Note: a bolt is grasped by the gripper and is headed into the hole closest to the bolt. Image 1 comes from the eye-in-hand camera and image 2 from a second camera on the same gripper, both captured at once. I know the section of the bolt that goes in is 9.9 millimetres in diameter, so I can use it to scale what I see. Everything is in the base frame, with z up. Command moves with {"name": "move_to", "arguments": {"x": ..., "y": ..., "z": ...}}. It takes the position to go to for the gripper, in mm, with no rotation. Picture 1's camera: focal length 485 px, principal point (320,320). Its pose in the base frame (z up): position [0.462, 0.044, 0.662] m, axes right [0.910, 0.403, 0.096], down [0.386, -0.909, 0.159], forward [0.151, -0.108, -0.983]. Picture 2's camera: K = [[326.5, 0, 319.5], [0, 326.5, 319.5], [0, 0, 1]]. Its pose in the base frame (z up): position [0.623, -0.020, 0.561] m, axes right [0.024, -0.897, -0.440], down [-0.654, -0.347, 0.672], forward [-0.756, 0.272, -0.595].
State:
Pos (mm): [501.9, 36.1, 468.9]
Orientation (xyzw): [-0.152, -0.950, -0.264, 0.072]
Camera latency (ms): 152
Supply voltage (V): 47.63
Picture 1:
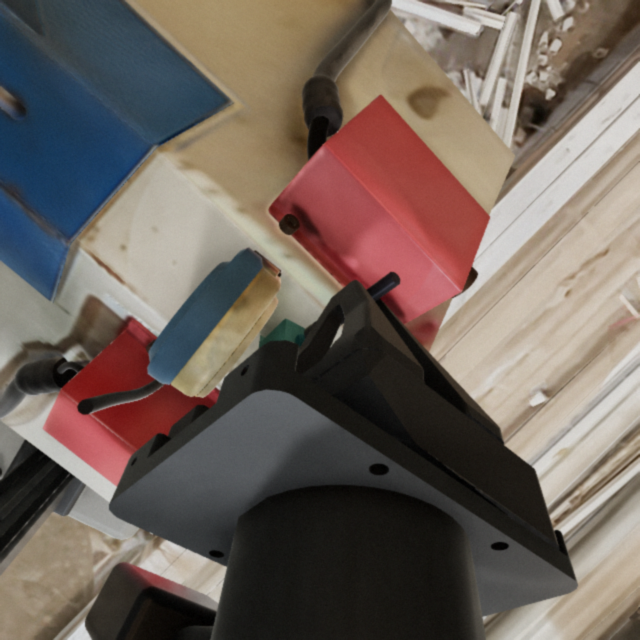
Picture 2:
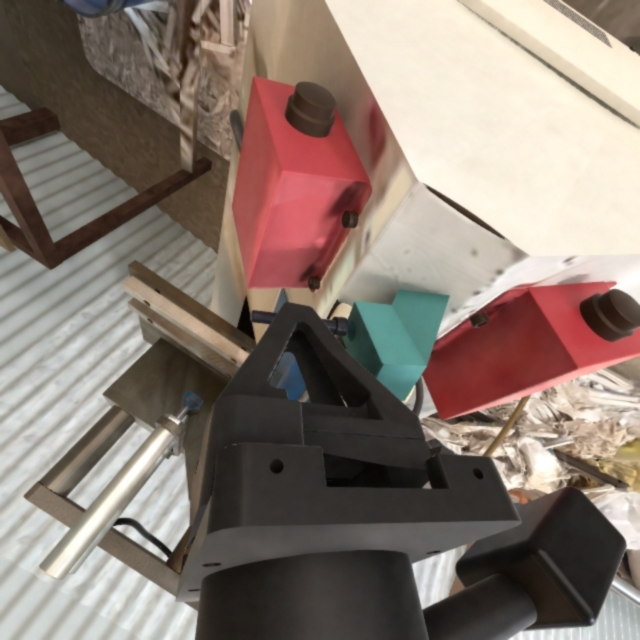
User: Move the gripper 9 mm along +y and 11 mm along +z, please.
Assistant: {"name": "move_to", "arguments": {"x": 501.9, "y": 45.1, "z": 479.9}}
